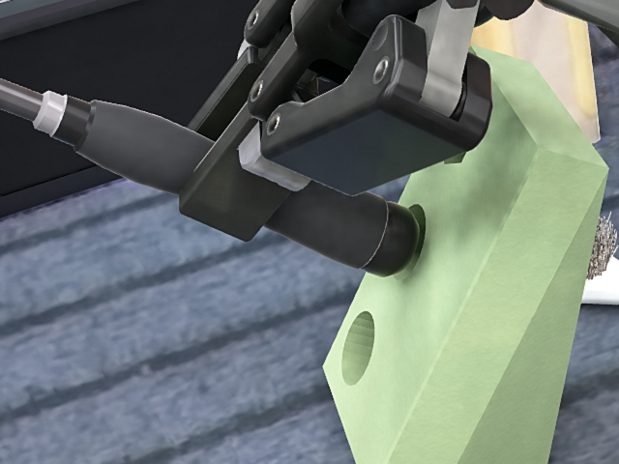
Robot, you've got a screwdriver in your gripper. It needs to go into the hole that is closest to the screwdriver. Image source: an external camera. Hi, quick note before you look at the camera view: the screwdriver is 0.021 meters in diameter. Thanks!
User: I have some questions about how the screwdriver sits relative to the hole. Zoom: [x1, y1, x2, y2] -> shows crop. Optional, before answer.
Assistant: [250, 130, 480, 360]
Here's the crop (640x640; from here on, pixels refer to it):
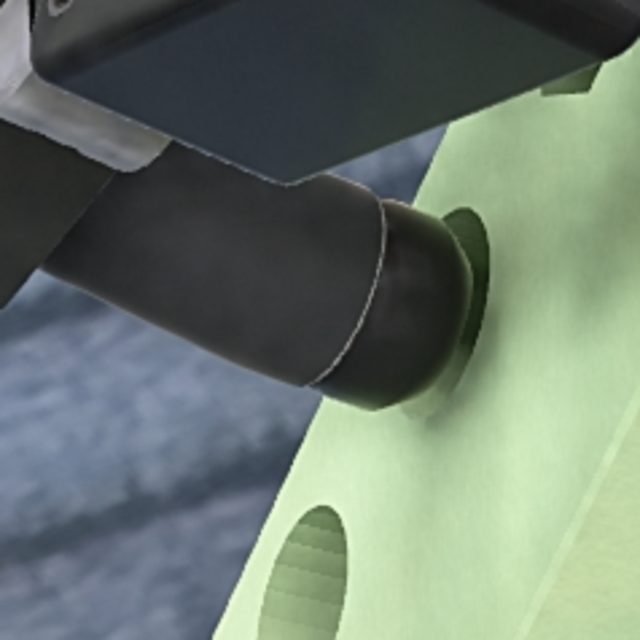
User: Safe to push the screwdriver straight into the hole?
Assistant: No. Swing the screwdriver's tail end 5.4 degrees down in the image, pivoting on its leading end. Shift the screwdriver 1.5 mm up in the image and 6.2 mm away from the camera. Then guide it straight in.
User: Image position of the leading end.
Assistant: (444, 330)
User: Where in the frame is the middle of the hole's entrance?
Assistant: (439, 313)
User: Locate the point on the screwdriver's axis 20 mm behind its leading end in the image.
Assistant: (270, 264)
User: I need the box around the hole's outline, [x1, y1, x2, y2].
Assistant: [390, 207, 490, 420]
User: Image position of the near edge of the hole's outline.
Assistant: (481, 324)
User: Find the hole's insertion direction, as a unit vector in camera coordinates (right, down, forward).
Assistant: [0.91, 0.24, 0.34]
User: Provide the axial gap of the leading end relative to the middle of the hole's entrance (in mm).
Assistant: 1.7
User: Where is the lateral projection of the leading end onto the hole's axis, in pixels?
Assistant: (424, 309)
